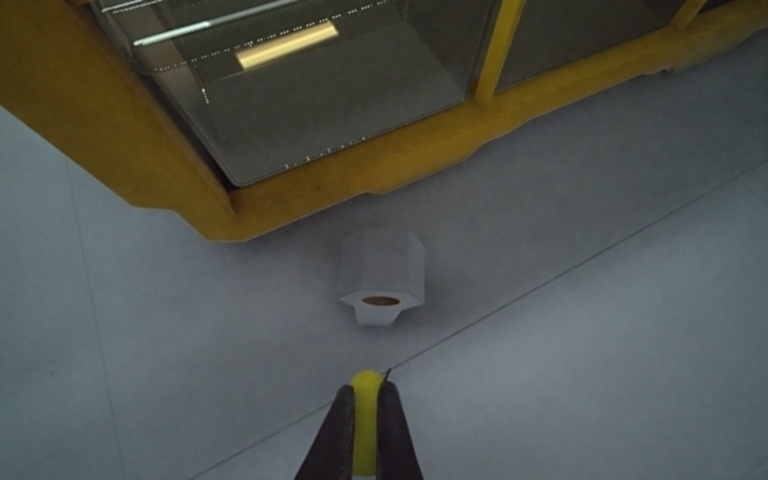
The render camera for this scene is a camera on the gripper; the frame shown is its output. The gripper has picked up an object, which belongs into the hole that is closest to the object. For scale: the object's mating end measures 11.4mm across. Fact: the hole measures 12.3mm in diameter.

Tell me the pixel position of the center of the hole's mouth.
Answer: [381, 301]

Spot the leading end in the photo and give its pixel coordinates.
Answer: [368, 370]

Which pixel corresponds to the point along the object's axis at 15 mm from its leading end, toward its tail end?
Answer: [366, 428]

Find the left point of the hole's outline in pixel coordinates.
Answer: [361, 300]

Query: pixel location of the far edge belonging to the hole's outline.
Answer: [380, 306]

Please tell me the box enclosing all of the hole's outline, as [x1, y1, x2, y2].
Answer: [362, 296, 400, 306]

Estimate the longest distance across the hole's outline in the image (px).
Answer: 39

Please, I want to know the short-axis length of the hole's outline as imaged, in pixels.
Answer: 10

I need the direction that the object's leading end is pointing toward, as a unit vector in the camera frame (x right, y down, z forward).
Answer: [0.04, -0.95, 0.30]

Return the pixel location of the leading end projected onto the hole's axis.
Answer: [378, 371]

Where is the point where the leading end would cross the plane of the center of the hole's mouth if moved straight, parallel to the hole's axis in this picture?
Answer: [372, 298]

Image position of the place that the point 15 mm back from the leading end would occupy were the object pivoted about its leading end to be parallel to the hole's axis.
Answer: [365, 429]

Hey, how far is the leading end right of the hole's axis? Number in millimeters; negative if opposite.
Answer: -2.7

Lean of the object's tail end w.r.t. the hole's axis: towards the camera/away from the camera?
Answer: Away

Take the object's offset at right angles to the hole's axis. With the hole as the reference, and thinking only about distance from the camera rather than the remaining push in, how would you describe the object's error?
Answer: Closer to the camera than the target

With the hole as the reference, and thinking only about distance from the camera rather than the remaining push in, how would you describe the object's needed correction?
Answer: Further from the camera
